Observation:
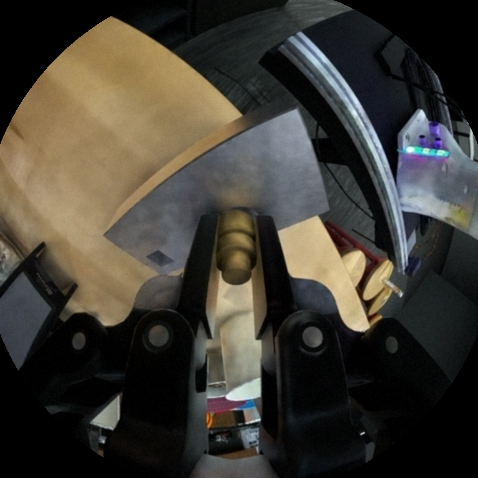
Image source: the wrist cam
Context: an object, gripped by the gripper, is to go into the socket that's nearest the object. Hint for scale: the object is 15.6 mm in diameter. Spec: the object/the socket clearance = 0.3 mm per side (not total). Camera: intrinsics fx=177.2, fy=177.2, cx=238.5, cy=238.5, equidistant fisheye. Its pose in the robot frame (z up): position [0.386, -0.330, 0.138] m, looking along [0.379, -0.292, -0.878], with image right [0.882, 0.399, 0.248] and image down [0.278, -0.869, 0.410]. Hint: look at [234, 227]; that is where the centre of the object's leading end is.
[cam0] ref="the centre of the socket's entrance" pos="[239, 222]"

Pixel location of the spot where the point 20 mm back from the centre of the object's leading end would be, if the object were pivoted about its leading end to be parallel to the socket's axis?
[236, 273]

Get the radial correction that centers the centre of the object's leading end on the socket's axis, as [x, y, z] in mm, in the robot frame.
[1.5, 1.2, 0.6]

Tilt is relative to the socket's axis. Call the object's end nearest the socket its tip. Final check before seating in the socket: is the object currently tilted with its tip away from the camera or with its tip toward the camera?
It is tilted with its tip 10.8° away from the camera.

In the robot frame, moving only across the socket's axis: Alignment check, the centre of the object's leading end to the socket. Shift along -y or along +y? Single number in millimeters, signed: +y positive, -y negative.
+1.2

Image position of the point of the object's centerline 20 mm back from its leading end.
[235, 265]

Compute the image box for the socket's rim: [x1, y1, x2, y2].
[218, 206, 259, 236]

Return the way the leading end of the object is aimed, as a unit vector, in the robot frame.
[0.09, 0.30, -0.95]

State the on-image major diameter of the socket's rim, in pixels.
41 px

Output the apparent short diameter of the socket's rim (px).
30 px

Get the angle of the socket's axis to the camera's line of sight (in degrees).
44.0°

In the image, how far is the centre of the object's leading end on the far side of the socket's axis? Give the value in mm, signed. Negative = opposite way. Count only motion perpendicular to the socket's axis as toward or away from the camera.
+0.4

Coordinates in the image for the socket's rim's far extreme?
[240, 236]

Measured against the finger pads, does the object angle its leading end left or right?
left

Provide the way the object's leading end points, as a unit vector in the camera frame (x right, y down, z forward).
[-0.04, -0.62, 0.78]

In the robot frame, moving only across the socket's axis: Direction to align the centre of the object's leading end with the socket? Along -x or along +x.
+x

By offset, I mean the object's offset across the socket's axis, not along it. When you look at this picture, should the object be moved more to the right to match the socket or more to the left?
right

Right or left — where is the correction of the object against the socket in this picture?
Right

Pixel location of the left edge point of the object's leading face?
[214, 228]
